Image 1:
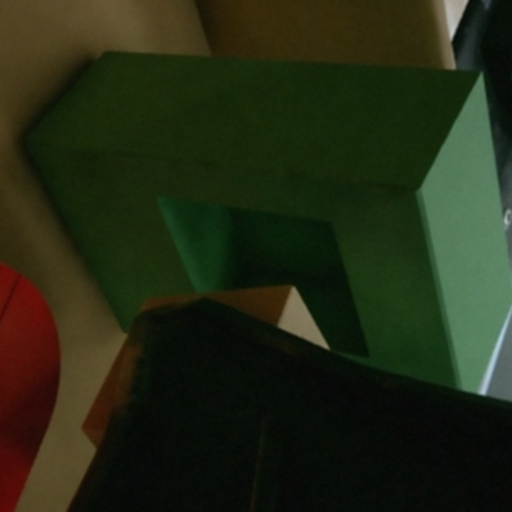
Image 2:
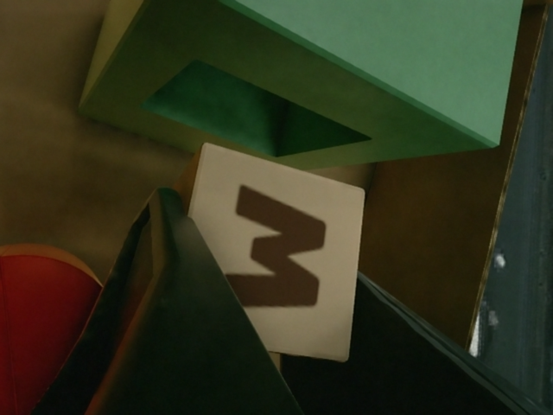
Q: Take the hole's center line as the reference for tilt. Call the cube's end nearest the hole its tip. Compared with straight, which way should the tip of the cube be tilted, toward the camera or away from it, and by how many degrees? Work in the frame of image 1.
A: Toward the camera, 6°

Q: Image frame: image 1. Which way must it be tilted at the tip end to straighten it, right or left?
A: right

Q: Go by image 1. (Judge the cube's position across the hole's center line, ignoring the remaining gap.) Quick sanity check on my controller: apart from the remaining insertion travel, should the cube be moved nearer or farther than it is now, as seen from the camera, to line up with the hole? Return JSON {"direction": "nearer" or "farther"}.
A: {"direction": "nearer"}

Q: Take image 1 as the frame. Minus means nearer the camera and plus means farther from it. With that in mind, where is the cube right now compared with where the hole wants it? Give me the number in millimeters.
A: +3 mm

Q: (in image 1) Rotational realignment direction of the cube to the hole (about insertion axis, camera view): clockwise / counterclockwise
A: clockwise

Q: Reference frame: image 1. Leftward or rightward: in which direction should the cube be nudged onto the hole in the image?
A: Leftward

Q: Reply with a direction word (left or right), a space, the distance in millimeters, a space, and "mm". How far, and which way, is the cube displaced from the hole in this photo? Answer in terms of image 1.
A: right 5 mm
